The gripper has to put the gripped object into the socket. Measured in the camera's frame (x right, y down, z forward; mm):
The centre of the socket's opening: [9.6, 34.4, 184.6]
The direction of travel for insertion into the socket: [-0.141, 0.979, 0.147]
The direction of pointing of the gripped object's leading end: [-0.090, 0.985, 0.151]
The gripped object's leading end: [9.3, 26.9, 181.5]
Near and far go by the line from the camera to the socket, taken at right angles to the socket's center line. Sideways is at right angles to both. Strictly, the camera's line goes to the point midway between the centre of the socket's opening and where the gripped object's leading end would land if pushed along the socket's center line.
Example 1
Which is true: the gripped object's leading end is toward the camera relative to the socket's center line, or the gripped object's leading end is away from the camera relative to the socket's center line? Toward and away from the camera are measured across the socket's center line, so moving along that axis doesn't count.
Toward
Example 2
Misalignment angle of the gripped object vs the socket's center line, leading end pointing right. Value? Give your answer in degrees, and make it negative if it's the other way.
2.9
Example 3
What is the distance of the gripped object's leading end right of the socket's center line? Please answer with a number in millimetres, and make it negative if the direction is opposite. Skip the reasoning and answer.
-1.2
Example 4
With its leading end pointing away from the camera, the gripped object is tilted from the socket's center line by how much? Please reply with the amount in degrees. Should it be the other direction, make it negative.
0.4
